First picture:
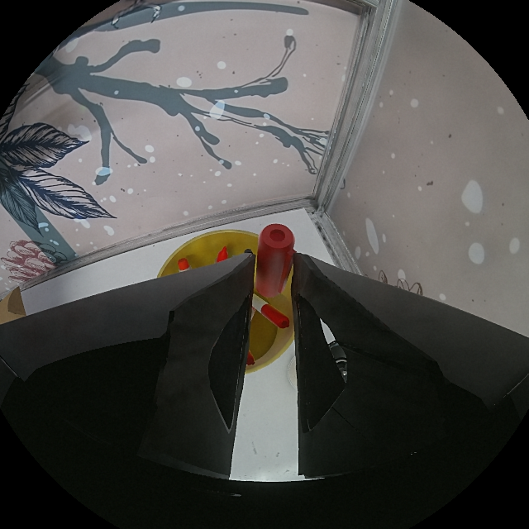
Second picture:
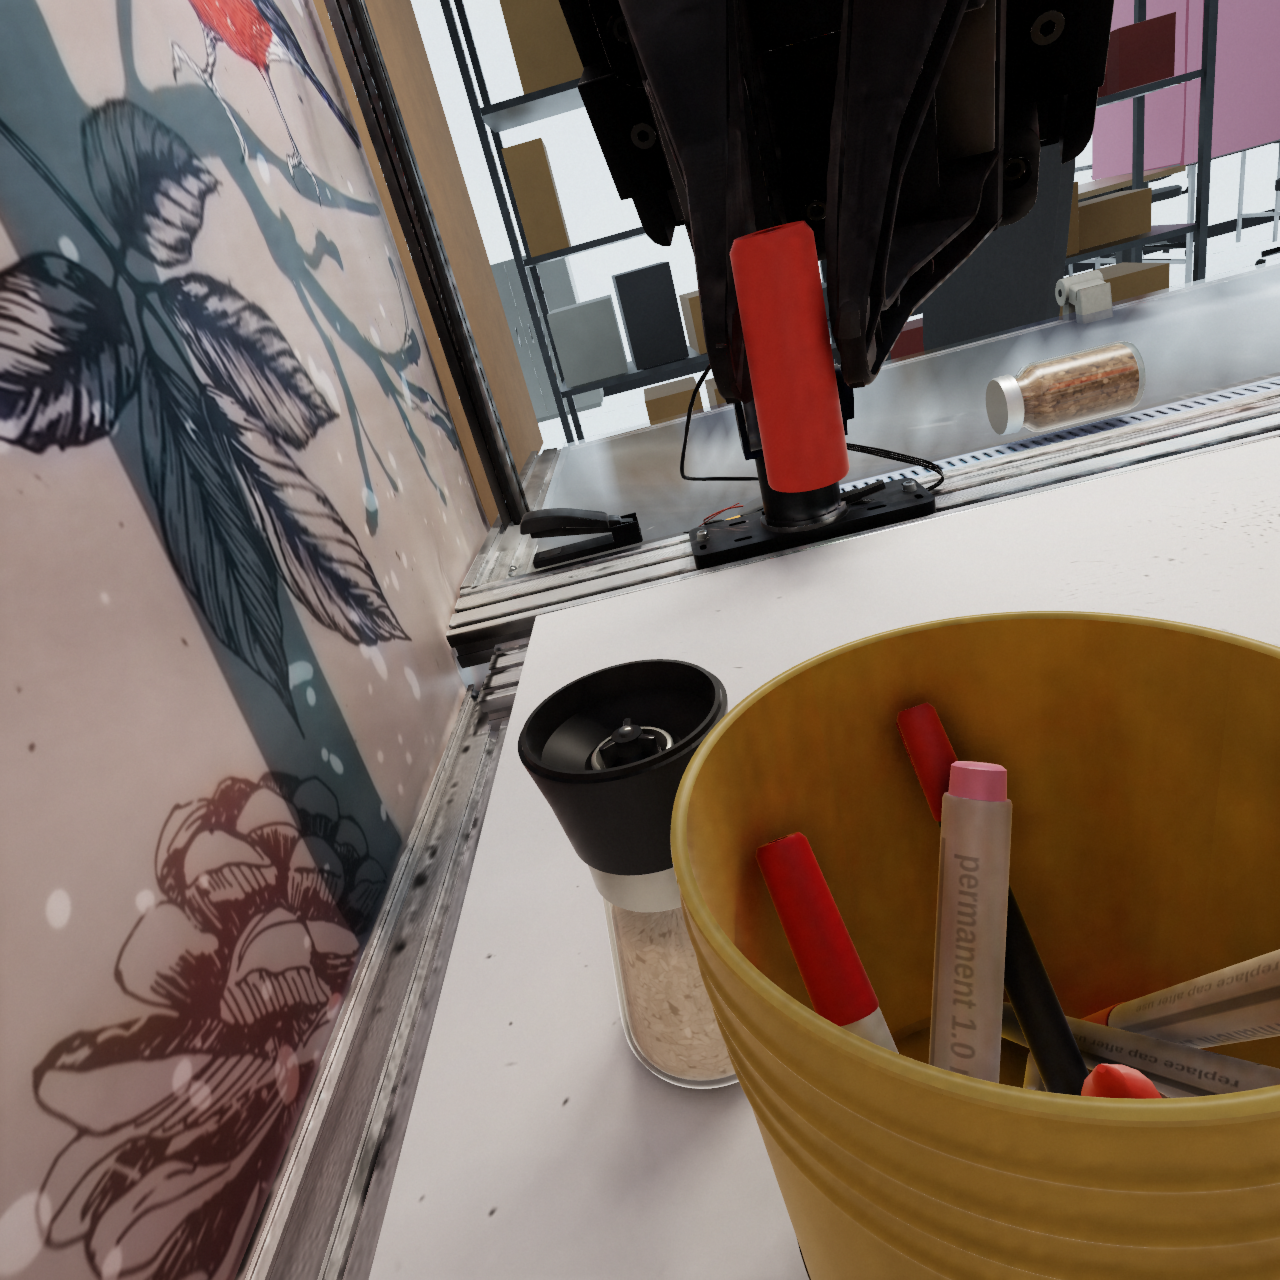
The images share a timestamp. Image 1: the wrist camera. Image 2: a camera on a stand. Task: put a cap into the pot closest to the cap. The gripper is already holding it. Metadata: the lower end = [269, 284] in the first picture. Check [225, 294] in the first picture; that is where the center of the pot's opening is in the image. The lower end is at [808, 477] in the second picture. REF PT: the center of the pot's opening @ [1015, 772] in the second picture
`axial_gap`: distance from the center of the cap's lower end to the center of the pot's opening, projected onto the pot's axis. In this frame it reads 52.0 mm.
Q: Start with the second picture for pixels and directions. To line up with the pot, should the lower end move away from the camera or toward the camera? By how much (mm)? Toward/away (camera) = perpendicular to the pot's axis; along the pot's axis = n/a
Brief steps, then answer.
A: The second picture: lower end at [808, 477], pot at [1015, 772]
The first picture: lower end at [269, 284], pot at [225, 294]
Let g be the gap along the axis, d the offset away from the second picture's camera, and s the offset to the right in the second picture
s ≈ -27.3 mm
In the second picture it looks 48.3 mm out along the axis: 0.79 g + 0.6 d + 0.07 s = 48.3
In the first picture it looks -2.6 mm out along the axis: 0.35 g - 0.89 d + 0.29 s = -2.6
Solving: g = 52.4 mm, d = 14.6 mm
Answer: Toward, 14.6 mm
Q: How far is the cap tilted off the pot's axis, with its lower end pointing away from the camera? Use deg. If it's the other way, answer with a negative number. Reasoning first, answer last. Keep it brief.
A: If it were straight, the cap would be seen about 74° from end-on
It's seen about 71° from end-on
Its rear end leans 74 - 71 = 3° toward the camera, so its lower end points away from the camera
Answer: +3
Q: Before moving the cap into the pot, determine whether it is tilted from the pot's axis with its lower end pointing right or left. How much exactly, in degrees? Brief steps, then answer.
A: Lower end at [808, 477]
30 mm back along its center line: [778, 288]
If it were straight, that would be at [777, 287]
The difference has a component of 1.1 px right
At about 6.8 px/mm, that's 1.1 / 6.8 = 0.2 mm
Its rear end leans asin(0.2 / 30) = 0° that way
Answer: 0 deg
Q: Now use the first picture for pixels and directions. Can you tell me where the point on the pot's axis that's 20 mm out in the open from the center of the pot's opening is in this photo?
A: [221, 283]
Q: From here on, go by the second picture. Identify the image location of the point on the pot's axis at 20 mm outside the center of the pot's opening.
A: [1009, 669]
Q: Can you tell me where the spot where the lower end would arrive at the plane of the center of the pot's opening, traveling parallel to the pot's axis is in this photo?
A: [850, 733]
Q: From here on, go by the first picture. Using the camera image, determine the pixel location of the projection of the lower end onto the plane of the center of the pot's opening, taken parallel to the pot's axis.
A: [263, 312]
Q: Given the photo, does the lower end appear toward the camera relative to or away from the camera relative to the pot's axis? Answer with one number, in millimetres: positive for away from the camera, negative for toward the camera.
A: -16.8
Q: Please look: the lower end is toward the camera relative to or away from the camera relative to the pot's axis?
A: Toward
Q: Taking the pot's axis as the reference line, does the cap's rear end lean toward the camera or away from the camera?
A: Away
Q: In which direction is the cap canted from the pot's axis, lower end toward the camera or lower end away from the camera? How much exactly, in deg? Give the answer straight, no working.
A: Toward, 3 deg
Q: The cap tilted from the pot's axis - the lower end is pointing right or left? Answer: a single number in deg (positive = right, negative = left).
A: 0
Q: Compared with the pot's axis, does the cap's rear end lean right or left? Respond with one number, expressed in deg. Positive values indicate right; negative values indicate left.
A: 0
